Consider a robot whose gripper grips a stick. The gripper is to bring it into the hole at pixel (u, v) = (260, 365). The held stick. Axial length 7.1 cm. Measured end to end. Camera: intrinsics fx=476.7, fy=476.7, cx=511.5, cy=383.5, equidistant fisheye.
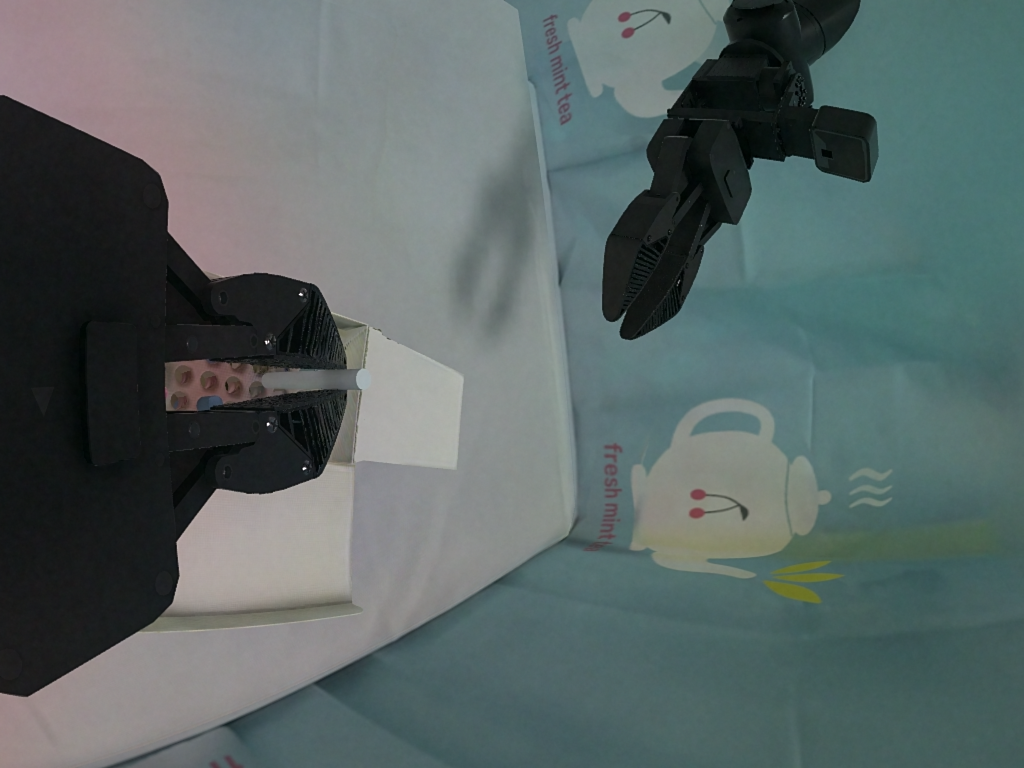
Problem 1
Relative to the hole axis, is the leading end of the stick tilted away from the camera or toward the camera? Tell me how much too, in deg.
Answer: 9 degrees toward
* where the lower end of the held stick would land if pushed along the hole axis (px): [262, 381]
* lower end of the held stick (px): [267, 380]
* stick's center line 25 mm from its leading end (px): [296, 380]
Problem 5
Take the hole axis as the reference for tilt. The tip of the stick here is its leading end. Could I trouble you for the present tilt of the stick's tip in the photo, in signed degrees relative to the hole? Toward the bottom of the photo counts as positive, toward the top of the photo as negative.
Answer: -5°
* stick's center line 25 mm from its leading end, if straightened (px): [288, 377]
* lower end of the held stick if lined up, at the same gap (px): [265, 364]
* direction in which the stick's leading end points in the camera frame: [-0.89, 0.00, 0.46]
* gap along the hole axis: 7.0 mm
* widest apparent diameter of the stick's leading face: 16 px
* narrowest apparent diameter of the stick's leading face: 13 px
